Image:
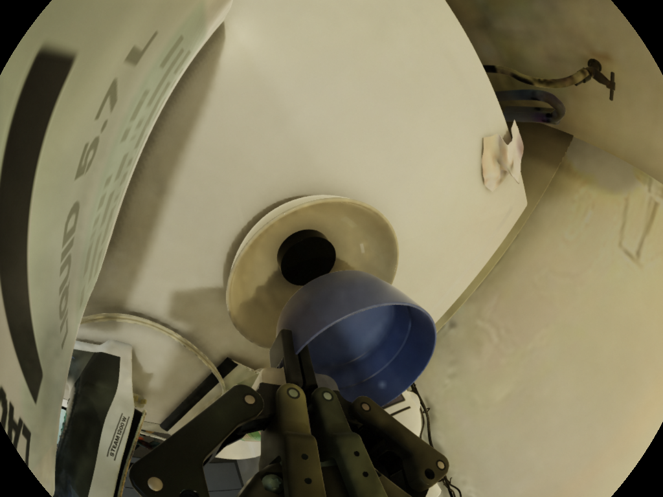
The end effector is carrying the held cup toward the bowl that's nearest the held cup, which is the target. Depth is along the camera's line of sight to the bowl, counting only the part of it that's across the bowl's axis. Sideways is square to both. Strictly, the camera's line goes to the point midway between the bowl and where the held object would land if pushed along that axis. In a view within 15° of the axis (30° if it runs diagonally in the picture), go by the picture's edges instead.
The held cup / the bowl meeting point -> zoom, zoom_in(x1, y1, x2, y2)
zoom_in(160, 100, 500, 440)
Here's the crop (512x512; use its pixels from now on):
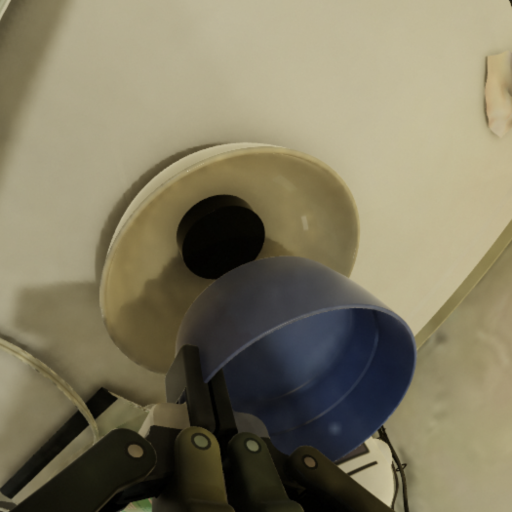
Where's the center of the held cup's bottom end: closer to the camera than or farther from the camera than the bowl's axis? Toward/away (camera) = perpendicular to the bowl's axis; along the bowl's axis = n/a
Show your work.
Leading end at [268, 337], bowl at [243, 285]
Gap along the axis ≈ 17.6 mm
Pushed straight in, it lands at [254, 314]
Its miss has a component of 30.4 px farther from the camera
Scale that way ≈ 1.28 px/mm
Offset = 30.4 / 1.28 = 23.8 mm
Final answer: Farther
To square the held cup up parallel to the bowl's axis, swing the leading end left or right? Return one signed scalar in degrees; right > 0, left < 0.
0
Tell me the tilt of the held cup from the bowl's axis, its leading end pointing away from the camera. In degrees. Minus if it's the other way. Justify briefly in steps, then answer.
If it were straight, the held cup would be seen about 55° from end-on
It's seen about 43° from end-on
Its rear end leans 55 - 43 = 12° closer to the camera, so its leading end points farther from the camera
Final answer: +12
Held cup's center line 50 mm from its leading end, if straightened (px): [317, 416]
